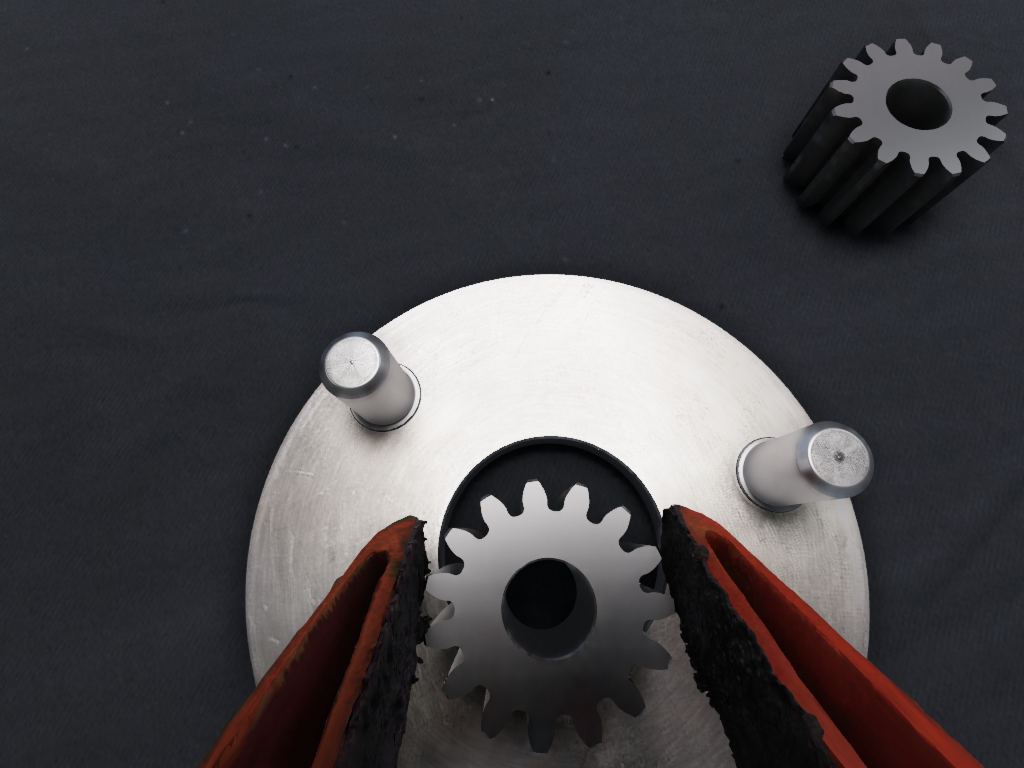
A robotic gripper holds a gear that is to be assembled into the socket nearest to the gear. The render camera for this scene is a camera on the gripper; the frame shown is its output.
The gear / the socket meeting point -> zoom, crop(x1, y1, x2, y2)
crop(220, 218, 770, 768)
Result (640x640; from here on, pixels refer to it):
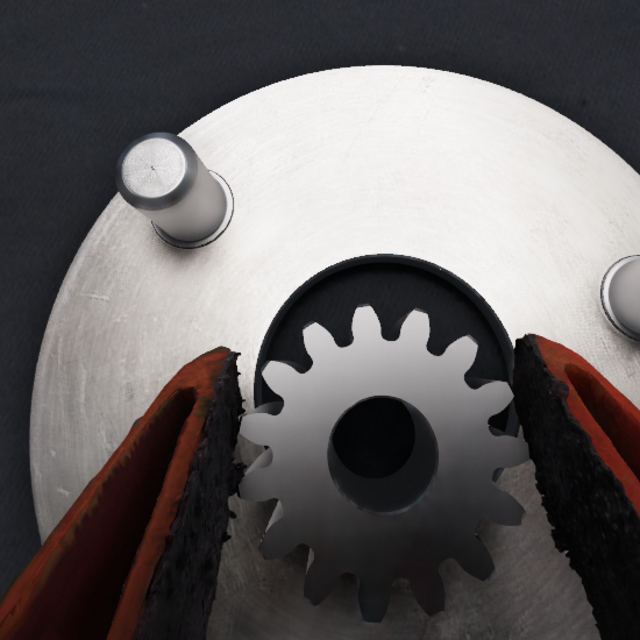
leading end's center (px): [373, 433]
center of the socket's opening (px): [387, 385]
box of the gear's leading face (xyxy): [258, 315, 488, 562]
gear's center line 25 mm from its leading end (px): [382, 453]
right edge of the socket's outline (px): [520, 385]
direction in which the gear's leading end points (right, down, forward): [0.00, 0.27, 0.96]
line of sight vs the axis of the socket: 3°

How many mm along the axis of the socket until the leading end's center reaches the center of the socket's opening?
Hard to tell from nearly end-on: probably 0 to 5 mm. A side view would help.
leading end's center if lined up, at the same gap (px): [388, 386]
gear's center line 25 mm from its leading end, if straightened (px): [379, 450]
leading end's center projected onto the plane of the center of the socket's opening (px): [372, 431]

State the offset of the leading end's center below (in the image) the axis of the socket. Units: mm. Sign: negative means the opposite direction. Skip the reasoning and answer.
8.2

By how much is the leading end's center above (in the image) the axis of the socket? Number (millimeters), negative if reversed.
-8.2

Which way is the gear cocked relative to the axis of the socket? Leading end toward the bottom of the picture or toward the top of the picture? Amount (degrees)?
up, 1°
